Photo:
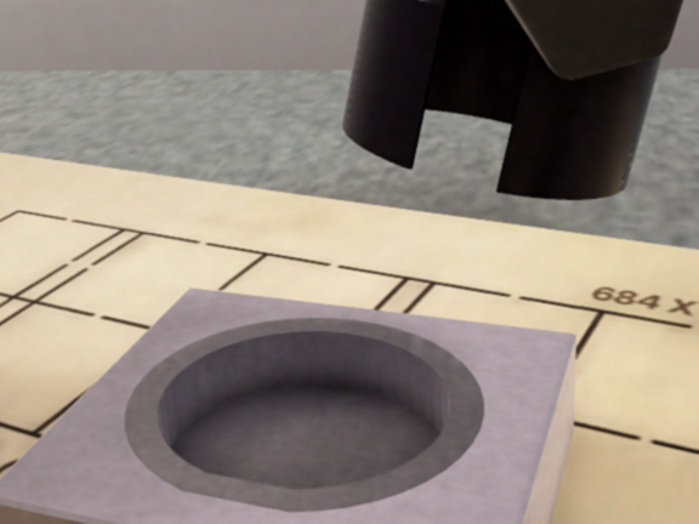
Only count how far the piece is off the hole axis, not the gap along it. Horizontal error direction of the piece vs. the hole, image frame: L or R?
R

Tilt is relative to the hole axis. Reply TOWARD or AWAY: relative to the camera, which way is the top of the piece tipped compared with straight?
AWAY

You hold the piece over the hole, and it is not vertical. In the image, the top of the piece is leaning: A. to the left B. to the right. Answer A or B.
B

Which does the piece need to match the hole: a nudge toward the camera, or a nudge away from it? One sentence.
It needs a nudge toward the camera.
